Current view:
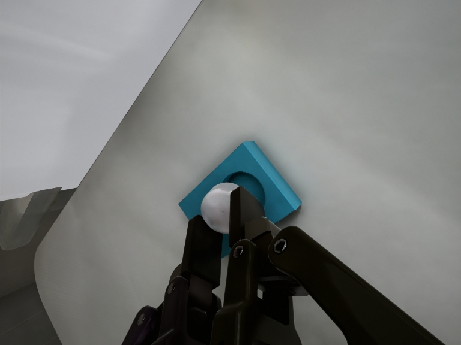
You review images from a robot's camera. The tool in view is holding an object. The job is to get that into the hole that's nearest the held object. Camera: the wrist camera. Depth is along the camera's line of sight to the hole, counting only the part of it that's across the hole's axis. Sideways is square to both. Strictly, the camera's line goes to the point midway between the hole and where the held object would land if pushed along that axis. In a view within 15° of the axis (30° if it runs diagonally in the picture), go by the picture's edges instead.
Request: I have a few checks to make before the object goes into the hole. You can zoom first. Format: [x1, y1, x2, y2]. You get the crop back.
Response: [180, 150, 280, 250]
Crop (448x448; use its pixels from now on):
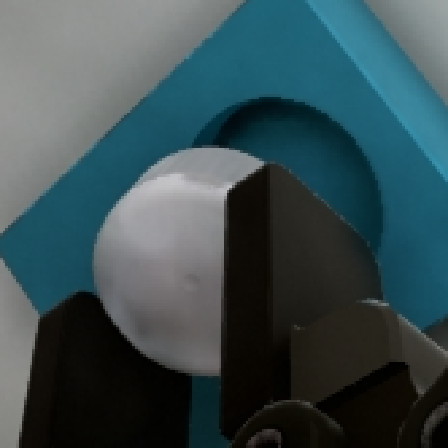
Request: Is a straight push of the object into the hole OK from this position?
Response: No. Swing the object's back end 12 degrees up in the image and 6 degrees farther from the camera, pivoting on its leading end. Then slide it straight in.
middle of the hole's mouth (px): (276, 207)
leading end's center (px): (219, 243)
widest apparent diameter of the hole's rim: 224 px
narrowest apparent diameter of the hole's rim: 194 px
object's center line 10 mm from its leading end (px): (196, 275)
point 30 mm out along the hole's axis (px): (171, 262)
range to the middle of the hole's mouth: 16.1 cm
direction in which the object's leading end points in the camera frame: [0.28, -0.28, 0.92]
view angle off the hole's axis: 30 degrees
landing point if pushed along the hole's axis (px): (270, 216)
